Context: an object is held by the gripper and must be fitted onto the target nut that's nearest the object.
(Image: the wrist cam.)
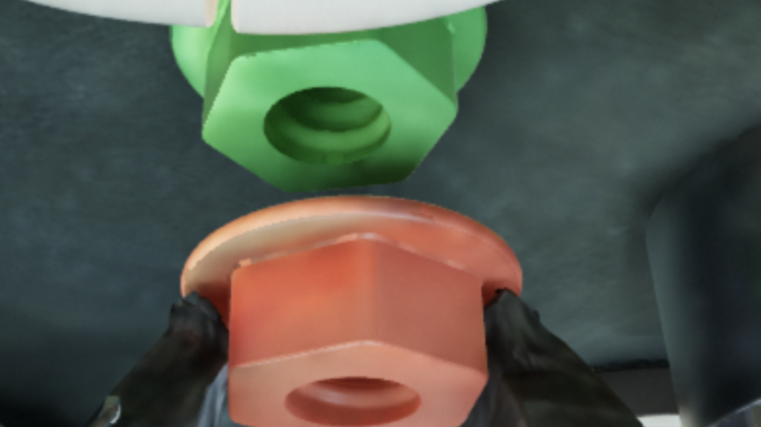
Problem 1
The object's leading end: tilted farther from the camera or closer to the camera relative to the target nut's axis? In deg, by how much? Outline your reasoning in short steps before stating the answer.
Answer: Leading end at (350, 281)
10 mm back along its center line: (352, 372)
If it were straight, that would be at (351, 372)
The difference has a component of 0.4 px farther from the camera
At about 4.09 px/mm, that's 0.4 / 4.09 = 0.1 mm
Its rear end leans asin(0.1 / 10) = 1° that way, so its leading end points closer to the camera
=> 1° closer
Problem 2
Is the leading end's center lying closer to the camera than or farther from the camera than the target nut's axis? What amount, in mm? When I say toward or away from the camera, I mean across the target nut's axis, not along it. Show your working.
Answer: Leading end at (350, 281), target nut at (327, 129)
Gap along the axis ≈ 13.7 mm
Pushed straight on, it lands at (349, 171)
Its miss has a component of 42.7 px farther from the camera
Scale that way ≈ 5.55 px/mm
Offset = 42.7 / 5.55 = 7.7 mm
=> 7.7 mm farther
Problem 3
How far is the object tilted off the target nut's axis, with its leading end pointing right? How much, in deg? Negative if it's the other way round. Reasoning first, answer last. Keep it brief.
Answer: Leading end at (350, 281)
10 mm back along its center line: (352, 372)
If it were straight, that would be at (351, 372)
The difference has a component of 0.6 px right
At about 10.27 px/mm, that's 0.6 / 10.27 = 0.1 mm
Its rear end leans asin(0.1 / 10) = 1° that way, so its leading end points left
=> -1
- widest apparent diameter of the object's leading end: 338 px
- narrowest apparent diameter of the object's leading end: 160 px
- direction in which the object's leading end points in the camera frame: [0.00, -0.86, 0.51]
